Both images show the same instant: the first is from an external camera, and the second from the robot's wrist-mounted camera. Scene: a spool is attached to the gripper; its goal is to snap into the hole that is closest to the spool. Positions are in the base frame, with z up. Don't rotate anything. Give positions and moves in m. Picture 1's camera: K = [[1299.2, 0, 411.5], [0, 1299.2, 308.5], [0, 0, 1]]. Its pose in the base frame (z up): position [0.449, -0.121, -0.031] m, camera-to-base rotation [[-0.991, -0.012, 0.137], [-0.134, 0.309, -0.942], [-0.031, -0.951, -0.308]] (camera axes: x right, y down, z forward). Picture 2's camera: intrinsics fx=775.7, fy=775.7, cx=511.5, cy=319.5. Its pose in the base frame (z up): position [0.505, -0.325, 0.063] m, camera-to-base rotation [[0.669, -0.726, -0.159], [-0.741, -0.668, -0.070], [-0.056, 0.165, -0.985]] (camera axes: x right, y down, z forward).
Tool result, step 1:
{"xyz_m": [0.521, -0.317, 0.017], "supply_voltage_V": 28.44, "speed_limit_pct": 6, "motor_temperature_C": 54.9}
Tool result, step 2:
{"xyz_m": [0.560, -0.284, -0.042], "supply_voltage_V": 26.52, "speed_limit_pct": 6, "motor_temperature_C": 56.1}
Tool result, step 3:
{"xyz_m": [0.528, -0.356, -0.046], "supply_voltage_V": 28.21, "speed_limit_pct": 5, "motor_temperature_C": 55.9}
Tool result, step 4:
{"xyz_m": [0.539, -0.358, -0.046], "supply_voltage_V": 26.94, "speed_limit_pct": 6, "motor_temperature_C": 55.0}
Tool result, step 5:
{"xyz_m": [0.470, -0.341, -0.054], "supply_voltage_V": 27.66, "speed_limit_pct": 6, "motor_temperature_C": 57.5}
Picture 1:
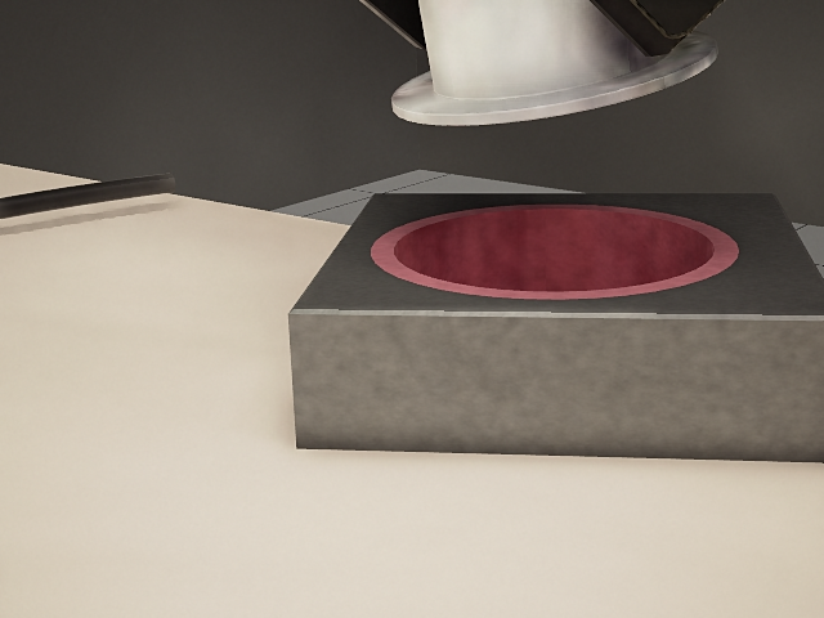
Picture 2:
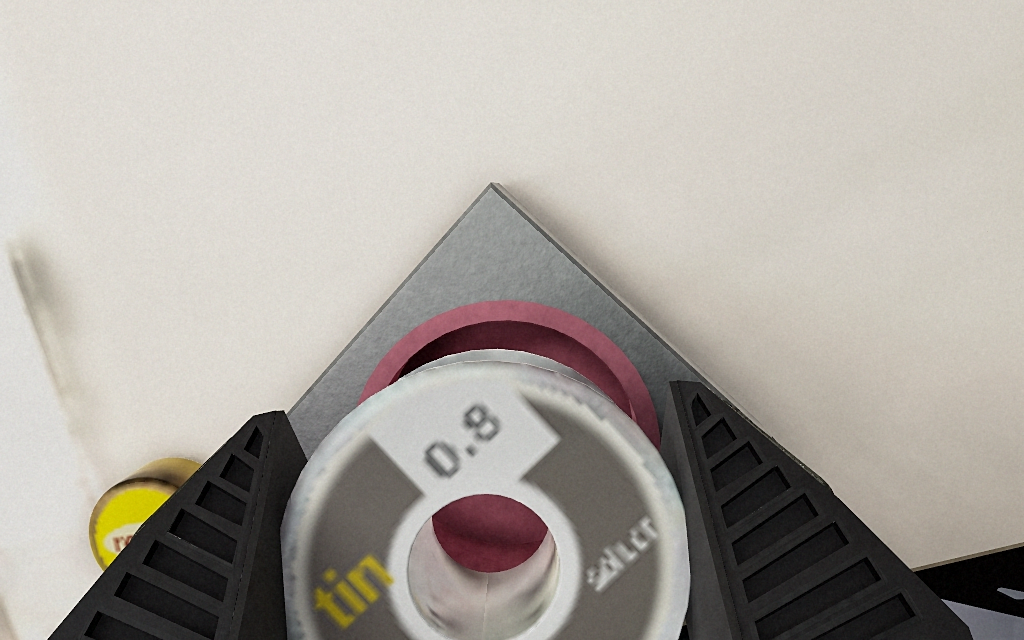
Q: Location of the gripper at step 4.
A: [0.539, -0.358, -0.046]
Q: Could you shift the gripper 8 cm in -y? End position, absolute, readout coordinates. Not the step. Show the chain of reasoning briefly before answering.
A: Now at [0.470, -0.341, -0.054]
Move by [0.000, -0.080, 0.000]
x: 0.470 + 0.000 = 0.470
y: -0.341 - 0.080 = -0.421
z: -0.054 + 0.000 = -0.054
Answer: [0.470, -0.421, -0.054]
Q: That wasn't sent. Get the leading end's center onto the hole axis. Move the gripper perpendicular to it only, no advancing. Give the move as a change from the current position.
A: [0.000, 0.000, 0.000]
